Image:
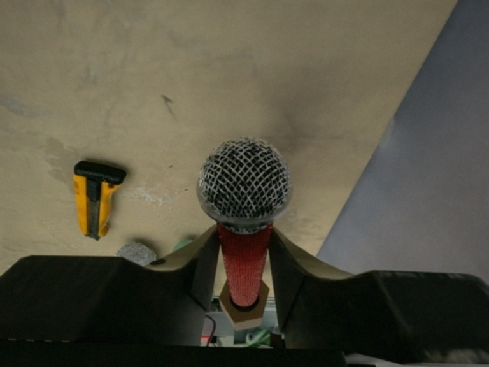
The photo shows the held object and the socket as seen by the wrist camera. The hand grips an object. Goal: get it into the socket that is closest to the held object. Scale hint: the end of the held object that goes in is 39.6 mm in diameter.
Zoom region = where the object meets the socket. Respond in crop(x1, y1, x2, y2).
crop(160, 230, 280, 350)
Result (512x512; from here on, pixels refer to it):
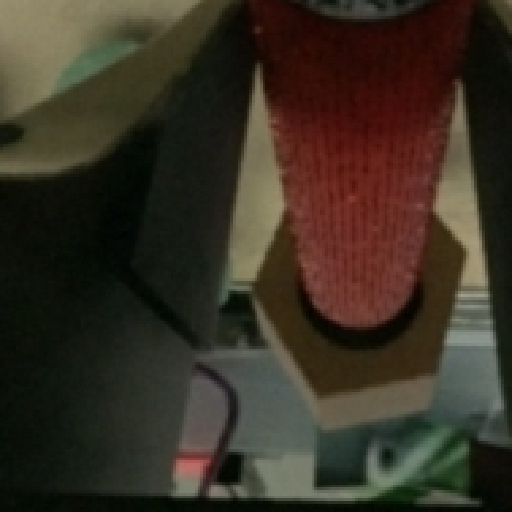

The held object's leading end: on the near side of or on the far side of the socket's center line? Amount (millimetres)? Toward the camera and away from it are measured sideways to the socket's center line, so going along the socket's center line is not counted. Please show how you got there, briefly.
Leading end at (359, 257), socket at (360, 270)
Gap along the axis ≈ 23.1 mm
Pushed straight in, it lands at (359, 280)
Its miss has a component of 10.0 px to the near side
Scale that way ≈ 3.32 px/mm
Offset = 10.0 / 3.32 = 3.0 mm
Answer: Near side, 3.0 mm

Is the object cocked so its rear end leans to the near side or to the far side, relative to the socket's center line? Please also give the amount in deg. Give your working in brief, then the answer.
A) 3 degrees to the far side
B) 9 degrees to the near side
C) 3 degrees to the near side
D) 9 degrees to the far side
If it were straight, the object would be seen about 17° from end-on
It's seen about 14° from end-on
Its rear end leans 17 - 14 = 3° to the near side, so its leading end points to the far side
Answer: C
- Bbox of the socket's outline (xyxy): [295, 200, 426, 349]
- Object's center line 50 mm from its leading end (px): (359, 205)
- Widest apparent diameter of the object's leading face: 134 px
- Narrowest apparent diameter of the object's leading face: 118 px
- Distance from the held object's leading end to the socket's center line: 3.0 mm
